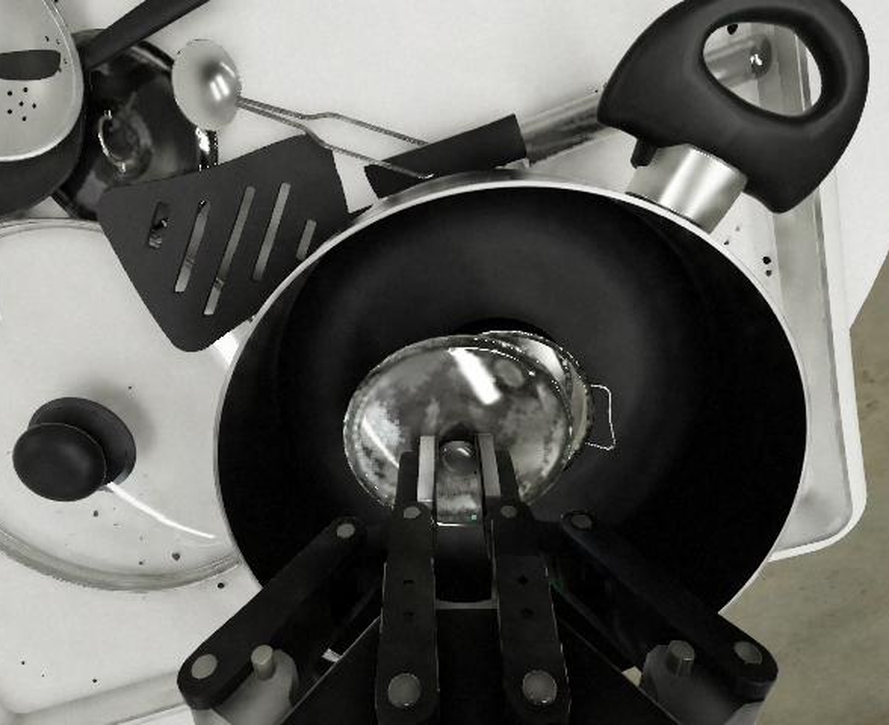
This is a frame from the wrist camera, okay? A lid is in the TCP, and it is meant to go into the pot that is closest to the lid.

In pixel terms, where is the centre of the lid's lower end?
[458, 438]
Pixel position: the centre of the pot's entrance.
[508, 488]
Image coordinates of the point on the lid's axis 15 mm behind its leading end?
[460, 461]
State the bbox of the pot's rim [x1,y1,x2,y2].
[221, 185, 807, 695]
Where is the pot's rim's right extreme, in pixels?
[807, 445]
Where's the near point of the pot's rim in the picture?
[464, 190]
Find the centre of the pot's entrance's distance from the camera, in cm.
23.2 cm
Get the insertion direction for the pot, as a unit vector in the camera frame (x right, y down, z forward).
[0.01, -0.35, 0.94]
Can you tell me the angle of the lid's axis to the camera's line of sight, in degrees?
35 degrees
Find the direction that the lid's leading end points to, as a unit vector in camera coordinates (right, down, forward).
[0.00, -0.45, 0.89]
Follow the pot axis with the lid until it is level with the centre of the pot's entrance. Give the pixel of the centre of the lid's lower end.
[458, 432]
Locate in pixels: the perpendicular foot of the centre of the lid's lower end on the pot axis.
[509, 495]
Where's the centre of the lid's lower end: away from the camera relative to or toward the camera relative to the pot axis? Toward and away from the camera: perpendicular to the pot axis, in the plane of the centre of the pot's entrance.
Toward
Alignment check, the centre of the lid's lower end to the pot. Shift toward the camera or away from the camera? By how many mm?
Away, 29.5 mm
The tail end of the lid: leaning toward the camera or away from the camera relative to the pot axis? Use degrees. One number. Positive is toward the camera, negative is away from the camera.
-6
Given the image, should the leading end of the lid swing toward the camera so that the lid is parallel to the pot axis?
No
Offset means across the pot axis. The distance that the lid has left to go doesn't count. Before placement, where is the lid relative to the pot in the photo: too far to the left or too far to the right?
It's too far to the left.
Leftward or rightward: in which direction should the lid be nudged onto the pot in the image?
Rightward
